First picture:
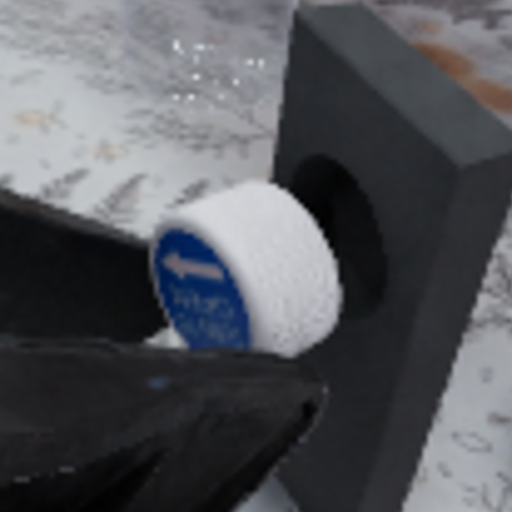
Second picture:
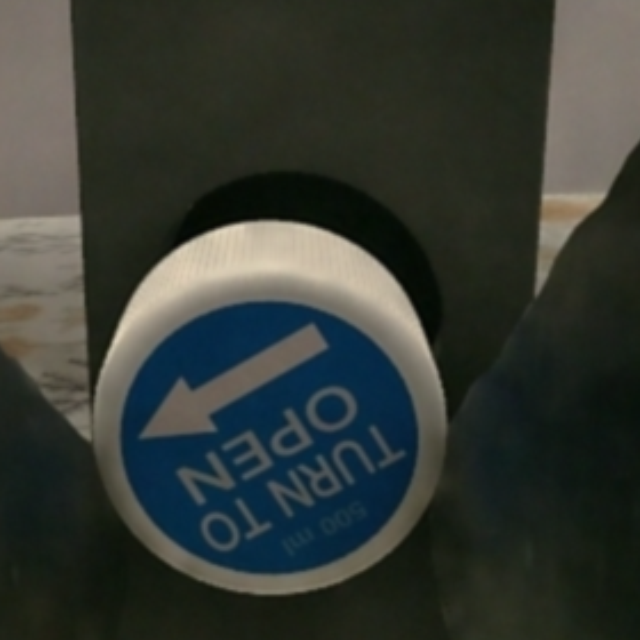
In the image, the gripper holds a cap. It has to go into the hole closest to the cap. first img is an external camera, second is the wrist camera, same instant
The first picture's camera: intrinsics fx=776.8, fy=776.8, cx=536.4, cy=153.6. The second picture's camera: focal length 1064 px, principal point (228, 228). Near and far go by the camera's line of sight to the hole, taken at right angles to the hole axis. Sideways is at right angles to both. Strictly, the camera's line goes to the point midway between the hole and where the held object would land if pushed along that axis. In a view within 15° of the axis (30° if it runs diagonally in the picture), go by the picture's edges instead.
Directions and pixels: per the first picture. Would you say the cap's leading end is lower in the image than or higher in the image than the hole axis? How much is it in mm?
lower, 0.9 mm
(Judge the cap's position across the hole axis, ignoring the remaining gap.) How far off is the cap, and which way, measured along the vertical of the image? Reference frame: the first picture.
0.9 mm toward the bottom
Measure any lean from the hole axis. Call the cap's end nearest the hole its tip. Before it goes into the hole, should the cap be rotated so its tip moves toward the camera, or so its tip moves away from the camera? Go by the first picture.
It should be rotated so its tip moves toward the camera.
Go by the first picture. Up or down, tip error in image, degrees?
Up 6.8°
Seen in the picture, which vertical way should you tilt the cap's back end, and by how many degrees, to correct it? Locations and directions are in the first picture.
Up, 6.8°
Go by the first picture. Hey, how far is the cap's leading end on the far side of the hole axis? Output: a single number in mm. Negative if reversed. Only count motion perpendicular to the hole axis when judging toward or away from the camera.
1.6
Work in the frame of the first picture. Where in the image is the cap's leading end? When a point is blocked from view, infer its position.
(281, 262)
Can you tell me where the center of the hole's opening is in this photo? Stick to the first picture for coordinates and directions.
(334, 238)
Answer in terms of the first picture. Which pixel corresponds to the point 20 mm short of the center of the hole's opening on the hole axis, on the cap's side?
(227, 274)
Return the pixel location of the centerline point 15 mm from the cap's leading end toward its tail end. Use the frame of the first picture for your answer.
(204, 300)
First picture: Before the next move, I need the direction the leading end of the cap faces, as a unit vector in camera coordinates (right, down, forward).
[0.56, -0.30, 0.77]
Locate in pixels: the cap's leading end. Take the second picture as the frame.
(269, 371)
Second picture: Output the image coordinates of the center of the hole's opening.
(289, 318)
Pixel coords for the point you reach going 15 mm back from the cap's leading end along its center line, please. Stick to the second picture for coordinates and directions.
(268, 439)
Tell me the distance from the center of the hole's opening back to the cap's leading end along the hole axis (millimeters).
10.1 mm
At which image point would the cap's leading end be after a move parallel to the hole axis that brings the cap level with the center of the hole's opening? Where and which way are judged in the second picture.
(286, 333)
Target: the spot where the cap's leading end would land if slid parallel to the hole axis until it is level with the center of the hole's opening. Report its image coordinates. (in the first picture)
(331, 244)
